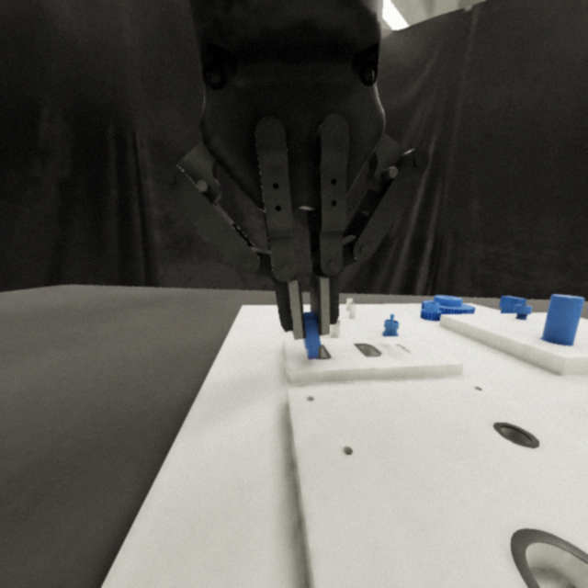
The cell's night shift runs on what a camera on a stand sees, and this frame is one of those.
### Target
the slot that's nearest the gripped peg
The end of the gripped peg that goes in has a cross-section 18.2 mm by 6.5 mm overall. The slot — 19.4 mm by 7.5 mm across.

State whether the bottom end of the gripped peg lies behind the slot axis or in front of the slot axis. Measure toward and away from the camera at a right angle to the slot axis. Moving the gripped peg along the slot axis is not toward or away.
in front
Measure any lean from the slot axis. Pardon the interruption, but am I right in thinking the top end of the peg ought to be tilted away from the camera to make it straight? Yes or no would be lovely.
Yes
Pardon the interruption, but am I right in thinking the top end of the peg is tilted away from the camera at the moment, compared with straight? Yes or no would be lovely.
No
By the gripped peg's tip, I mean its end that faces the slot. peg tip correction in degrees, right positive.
-4
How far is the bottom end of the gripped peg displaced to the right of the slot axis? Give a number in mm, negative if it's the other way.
-7
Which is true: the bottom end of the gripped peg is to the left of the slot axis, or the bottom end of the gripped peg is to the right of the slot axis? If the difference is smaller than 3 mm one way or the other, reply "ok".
left
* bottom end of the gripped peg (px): [310, 350]
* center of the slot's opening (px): [319, 351]
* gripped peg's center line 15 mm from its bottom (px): [309, 331]
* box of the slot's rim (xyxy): [311, 345, 328, 357]
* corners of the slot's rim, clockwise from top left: [311, 345], [321, 345], [328, 357], [317, 357]
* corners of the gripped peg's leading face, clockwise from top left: [303, 342], [312, 341], [318, 358], [308, 359]
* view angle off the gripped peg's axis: 51°
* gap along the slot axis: 5 mm
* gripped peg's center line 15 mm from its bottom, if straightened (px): [311, 328]
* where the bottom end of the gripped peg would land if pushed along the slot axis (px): [310, 357]
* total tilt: 15°
